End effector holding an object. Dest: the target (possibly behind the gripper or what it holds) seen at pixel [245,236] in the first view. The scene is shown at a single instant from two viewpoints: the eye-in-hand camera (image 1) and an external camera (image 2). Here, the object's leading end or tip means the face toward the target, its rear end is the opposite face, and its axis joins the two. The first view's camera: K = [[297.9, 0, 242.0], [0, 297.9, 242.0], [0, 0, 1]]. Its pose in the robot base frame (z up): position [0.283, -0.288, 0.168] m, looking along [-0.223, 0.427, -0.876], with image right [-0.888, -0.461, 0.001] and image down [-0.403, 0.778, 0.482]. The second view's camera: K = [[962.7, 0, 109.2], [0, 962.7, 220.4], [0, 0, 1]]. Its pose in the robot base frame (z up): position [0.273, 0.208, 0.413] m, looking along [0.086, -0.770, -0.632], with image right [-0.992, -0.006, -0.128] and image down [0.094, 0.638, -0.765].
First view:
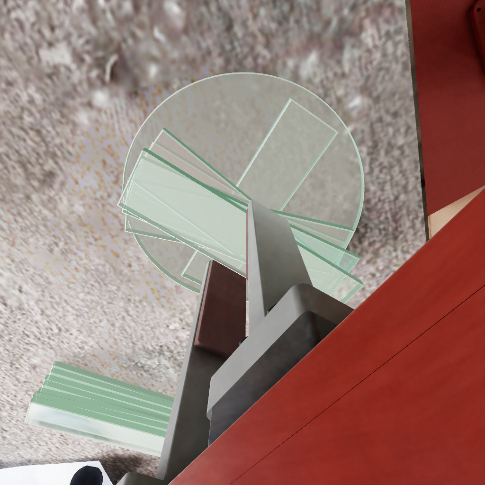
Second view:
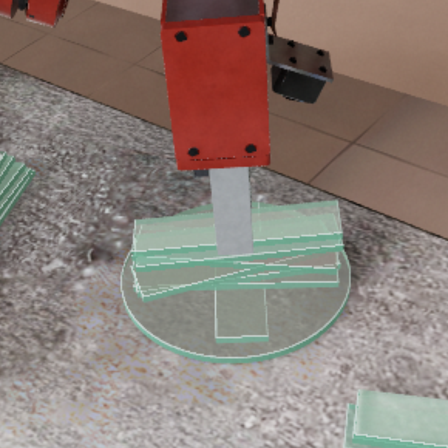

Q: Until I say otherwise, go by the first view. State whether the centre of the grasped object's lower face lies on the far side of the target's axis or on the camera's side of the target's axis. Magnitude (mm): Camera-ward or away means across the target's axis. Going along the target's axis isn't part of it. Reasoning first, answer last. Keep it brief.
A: The first view: leading end at [245, 243], target at [245, 236]
The second view: leading end at [235, 231], target at [235, 239]
Let g be the gap along the axis, d the offset away from the first view's camera, and s the offset to the right in the first view
s ≈ -0.1 mm
In the first view it looks 3.0 mm out along the axis: 0.47 g + 0.89 d = 3.0
In the second view it looks 4.6 mm out along the axis: 0.75 g - 0.56 d + 0.35 s = 4.6
Solving: g = 6.2 mm, d = 0.1 mm
Final answer: far side, 0.1 mm
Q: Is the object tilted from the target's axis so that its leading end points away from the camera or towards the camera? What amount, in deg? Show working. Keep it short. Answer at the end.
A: Leading end at [245, 243]
10 mm back along its center line: [244, 252]
If it were straight, that would be at [245, 253]
The difference has a component of 0.6 px towards the camera
At about 1.86 px/mm, that's 0.6 / 1.86 = 0.3 mm
Its rear end leans asin(0.3 / 10) = 2° that way, so its leading end points away from the camera
Final answer: away, 2°
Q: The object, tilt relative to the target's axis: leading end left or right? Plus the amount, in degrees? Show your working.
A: Leading end at [245, 243]
10 mm back along its center line: [244, 252]
If it were straight, that would be at [245, 253]
The difference has a component of 1.4 px left
At about 2.17 px/mm, that's 1.4 / 2.17 = 0.6 mm
Its rear end leans asin(0.6 / 10) = 3° that way, so its leading end points right
Final answer: right, 3°
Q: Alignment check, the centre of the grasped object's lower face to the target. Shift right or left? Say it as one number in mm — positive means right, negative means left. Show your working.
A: Leading end at [245, 243], target at [245, 236]
Gap along the axis ≈ 6.3 mm
Pushed straight on, it lands at [245, 237]
Its miss has a component of 0.2 px left
Scale that way ≈ 1.96 px/mm
Offset = 0.2 / 1.96 = 0.1 mm
Final answer: 0.1
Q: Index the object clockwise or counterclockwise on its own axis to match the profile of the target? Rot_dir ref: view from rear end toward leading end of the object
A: counterclockwise
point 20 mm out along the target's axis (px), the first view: [246, 257]
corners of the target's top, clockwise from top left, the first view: [138, 156], [360, 258], [328, 298], [120, 213]
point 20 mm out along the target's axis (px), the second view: [234, 213]
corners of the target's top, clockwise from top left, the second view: [133, 234], [333, 212], [344, 244], [135, 267]
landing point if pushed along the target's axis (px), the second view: [235, 239]
